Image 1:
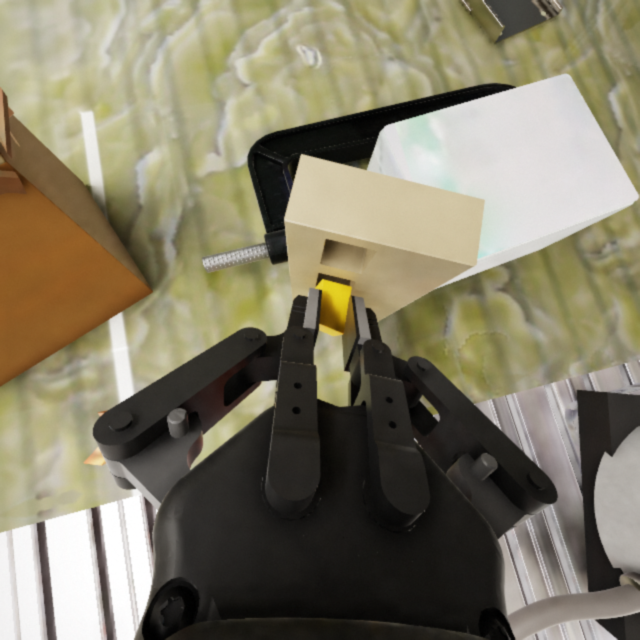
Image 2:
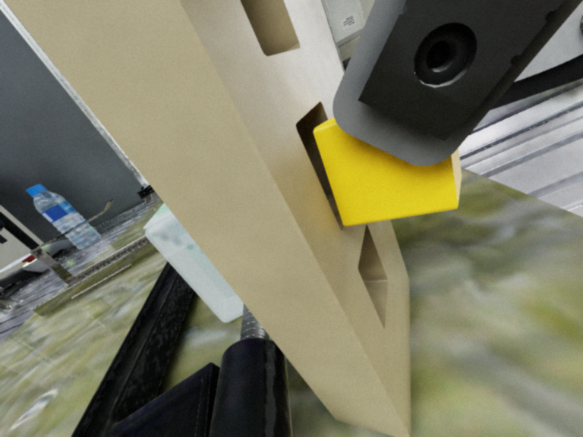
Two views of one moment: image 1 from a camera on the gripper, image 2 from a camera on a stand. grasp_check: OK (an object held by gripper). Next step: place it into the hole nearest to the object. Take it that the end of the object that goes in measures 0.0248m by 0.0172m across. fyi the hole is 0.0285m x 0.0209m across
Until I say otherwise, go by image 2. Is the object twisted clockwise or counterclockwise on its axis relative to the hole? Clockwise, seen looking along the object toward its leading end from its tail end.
Clockwise
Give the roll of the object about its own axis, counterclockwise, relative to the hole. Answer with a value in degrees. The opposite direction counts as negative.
-8
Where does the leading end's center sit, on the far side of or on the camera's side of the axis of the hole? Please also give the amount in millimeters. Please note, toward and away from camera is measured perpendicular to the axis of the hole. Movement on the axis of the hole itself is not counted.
Far side, 0.1 mm
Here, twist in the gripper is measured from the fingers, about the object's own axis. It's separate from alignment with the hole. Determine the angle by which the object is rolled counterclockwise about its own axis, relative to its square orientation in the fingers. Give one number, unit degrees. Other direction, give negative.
-5
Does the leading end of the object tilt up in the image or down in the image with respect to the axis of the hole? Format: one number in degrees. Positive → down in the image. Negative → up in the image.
-1
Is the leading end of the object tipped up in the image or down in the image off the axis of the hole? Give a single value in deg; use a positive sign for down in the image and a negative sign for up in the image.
-1
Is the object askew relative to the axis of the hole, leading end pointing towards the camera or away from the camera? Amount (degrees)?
Towards, 1°
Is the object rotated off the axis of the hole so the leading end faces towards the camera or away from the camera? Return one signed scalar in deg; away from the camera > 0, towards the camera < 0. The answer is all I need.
-1
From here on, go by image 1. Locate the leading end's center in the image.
(332, 287)
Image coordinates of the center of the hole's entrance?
(334, 284)
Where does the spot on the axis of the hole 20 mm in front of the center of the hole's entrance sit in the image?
(327, 317)
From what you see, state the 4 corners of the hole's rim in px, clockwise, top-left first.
(318, 272), (356, 281), (347, 294), (315, 287)
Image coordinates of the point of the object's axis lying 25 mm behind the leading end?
(323, 329)
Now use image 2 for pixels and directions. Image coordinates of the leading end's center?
(337, 170)
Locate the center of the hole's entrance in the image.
(331, 165)
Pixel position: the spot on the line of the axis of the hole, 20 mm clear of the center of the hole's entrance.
(416, 139)
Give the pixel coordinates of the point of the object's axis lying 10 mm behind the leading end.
(377, 160)
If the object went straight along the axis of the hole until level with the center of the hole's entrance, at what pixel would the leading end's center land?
(333, 171)
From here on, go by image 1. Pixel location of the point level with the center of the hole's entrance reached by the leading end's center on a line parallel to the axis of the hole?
(332, 285)
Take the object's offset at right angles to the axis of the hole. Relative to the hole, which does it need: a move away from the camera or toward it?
toward
